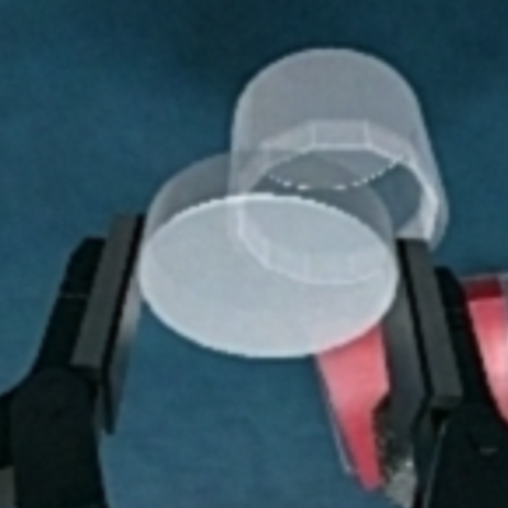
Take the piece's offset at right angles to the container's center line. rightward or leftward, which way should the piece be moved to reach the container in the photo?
rightward
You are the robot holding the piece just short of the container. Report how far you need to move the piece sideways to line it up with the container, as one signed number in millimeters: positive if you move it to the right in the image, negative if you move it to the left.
+15.6 mm
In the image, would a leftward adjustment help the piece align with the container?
No
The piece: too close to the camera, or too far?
Too close
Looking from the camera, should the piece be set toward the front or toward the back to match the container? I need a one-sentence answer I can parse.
It should be set toward the back.
